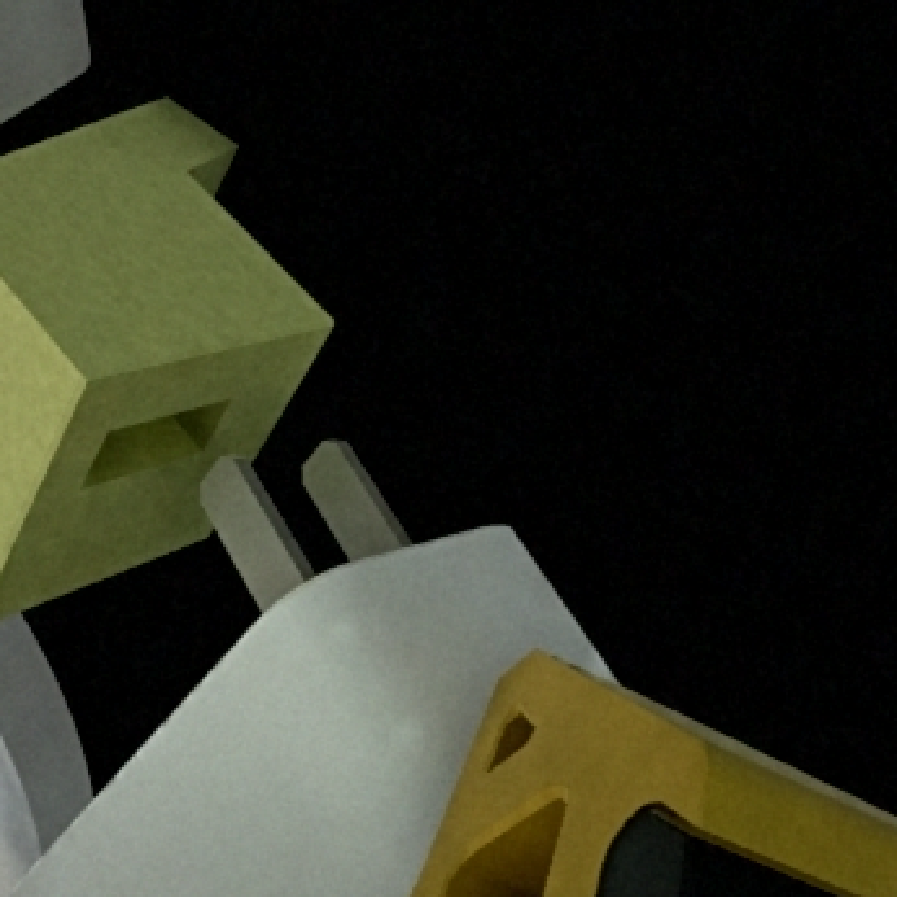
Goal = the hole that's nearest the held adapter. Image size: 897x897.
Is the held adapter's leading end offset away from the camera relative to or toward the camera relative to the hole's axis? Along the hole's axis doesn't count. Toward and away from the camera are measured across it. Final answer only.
Away
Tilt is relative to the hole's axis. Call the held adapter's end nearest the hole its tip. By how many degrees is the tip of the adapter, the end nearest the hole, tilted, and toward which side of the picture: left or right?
10° to the right
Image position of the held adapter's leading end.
[269, 460]
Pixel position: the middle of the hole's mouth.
[158, 442]
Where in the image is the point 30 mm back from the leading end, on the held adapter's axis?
[445, 752]
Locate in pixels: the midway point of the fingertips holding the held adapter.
[327, 866]
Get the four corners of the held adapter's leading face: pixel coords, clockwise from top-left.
[226, 448], [340, 431], [307, 471], [194, 491]
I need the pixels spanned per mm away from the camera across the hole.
4.7
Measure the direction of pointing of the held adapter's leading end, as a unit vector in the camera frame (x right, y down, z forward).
[-0.49, -0.76, 0.42]
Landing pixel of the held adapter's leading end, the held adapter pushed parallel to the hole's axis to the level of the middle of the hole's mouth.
[224, 409]
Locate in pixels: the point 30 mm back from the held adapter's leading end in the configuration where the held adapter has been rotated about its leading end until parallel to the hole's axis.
[496, 714]
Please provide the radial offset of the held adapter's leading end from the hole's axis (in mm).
7.6 mm
